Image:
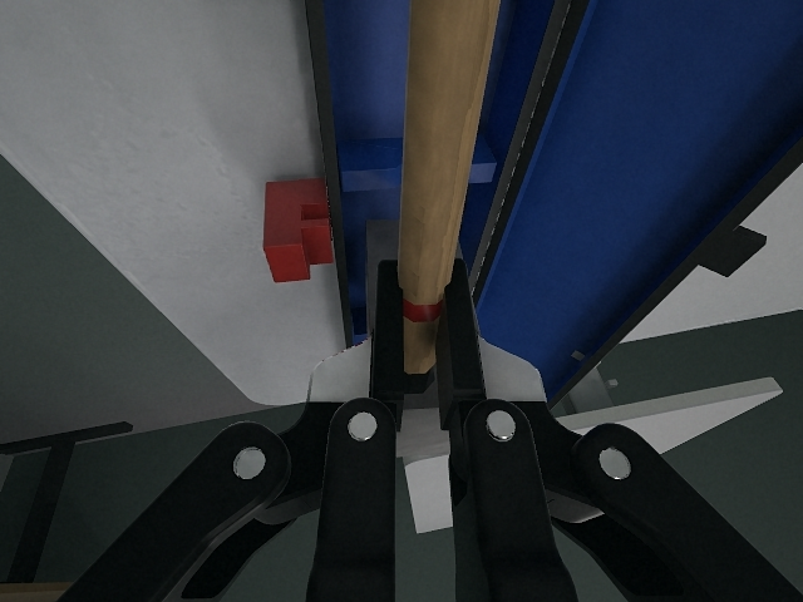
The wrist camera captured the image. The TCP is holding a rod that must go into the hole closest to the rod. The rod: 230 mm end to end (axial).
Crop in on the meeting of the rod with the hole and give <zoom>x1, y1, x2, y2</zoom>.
<zoom>320, 280, 480, 440</zoom>
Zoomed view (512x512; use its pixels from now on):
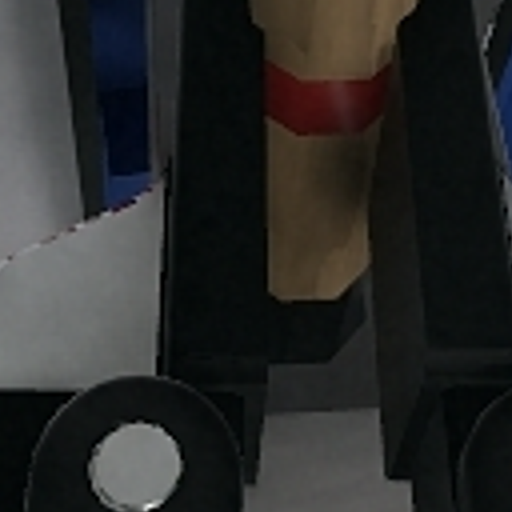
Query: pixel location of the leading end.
(301, 250)
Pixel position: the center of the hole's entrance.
(290, 294)
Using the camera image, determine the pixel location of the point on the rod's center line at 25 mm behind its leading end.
(322, 60)
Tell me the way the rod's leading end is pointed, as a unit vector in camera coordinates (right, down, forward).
[-0.04, 0.70, 0.71]
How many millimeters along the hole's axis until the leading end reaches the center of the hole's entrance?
10 mm
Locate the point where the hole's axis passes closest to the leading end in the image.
(299, 249)
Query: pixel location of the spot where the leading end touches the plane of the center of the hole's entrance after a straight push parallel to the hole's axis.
(291, 295)
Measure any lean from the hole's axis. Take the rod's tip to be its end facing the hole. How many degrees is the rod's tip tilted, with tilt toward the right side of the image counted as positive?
3°
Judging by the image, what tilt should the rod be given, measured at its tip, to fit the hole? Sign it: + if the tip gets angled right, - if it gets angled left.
-3°
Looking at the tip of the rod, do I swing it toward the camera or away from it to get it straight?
Away
